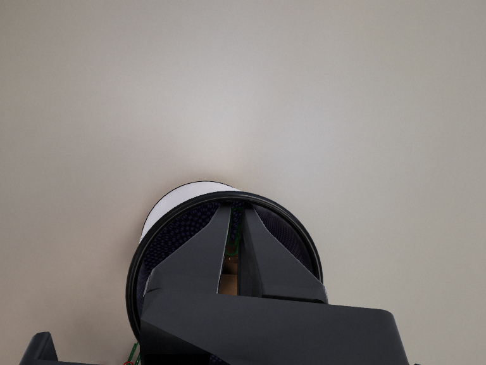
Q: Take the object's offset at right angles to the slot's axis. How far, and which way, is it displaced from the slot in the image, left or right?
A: 5.4 mm left
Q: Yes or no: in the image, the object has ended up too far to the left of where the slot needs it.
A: Yes
